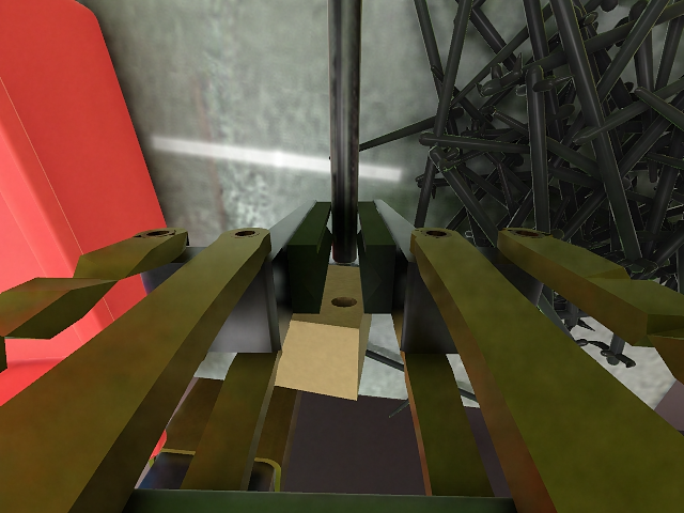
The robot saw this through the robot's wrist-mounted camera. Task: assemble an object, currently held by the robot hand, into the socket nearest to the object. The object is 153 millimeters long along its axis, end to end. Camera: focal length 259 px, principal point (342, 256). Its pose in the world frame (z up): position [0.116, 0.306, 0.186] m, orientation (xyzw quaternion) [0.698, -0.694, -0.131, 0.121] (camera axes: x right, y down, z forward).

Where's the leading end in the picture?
(344, 260)

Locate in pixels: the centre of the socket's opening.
(344, 301)

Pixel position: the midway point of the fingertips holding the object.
(344, 222)

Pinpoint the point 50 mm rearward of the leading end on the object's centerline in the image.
(344, 158)

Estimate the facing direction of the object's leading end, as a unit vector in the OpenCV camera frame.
[0.00, 0.91, 0.41]

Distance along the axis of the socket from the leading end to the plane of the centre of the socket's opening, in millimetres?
25 mm

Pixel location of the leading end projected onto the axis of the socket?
(344, 259)

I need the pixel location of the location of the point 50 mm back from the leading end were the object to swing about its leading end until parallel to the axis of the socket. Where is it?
(345, 158)

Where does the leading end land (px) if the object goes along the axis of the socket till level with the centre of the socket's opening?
(344, 303)

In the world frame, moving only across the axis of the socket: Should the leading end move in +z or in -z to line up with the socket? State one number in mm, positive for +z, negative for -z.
-2

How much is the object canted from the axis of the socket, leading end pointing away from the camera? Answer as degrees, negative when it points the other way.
3

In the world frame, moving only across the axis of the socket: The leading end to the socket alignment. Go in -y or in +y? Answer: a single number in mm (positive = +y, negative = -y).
0

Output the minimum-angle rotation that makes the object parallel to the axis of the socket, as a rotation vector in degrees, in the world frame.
[0, 3, 0]

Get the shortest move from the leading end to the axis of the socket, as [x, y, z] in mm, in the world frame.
[0.0, 0.1, -1.5]

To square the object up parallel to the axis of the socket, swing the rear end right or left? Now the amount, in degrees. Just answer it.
0°

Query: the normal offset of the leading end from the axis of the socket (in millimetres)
2 mm
